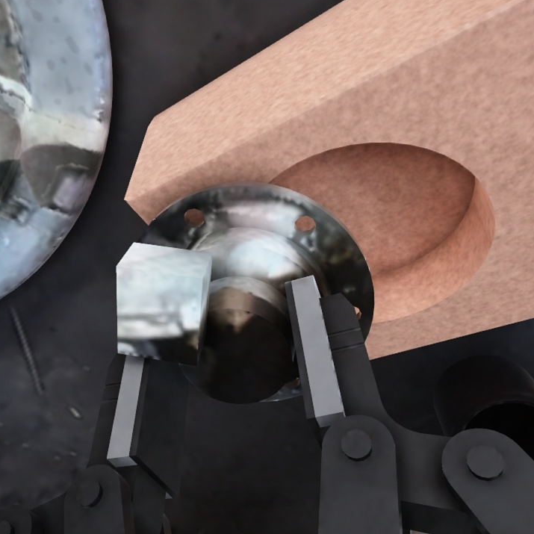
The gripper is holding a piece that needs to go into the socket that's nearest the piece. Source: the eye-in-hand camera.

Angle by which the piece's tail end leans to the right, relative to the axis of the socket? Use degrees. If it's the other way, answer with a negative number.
-2

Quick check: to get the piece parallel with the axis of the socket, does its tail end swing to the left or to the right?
Right

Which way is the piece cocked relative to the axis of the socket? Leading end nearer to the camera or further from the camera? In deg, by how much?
Further, 19°

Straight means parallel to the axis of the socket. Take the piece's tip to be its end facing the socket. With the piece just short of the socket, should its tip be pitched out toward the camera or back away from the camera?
Out toward the camera
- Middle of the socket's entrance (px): (360, 248)
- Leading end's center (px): (246, 297)
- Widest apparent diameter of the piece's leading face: 244 px
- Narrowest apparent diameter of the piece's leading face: 210 px
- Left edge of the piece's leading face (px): (132, 298)
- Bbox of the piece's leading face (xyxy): [130, 180, 372, 392]
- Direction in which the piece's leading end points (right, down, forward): [0.17, -0.45, 0.88]
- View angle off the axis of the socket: 44°
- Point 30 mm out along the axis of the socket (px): (371, 327)
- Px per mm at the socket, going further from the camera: 2.4
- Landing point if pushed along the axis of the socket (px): (249, 252)
